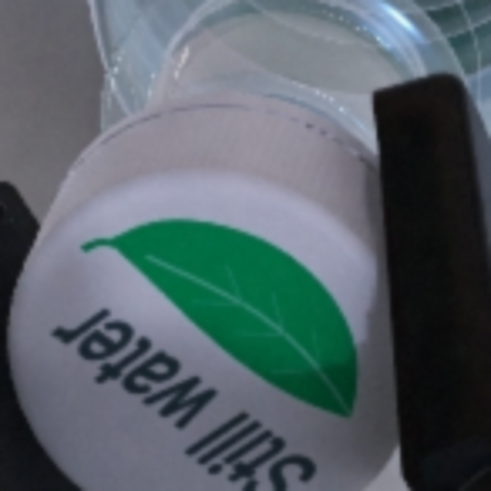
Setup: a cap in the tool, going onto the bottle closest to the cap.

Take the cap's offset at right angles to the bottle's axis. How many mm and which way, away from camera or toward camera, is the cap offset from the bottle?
3.9 mm away from the camera.
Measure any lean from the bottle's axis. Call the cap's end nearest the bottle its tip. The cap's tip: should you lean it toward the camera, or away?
toward
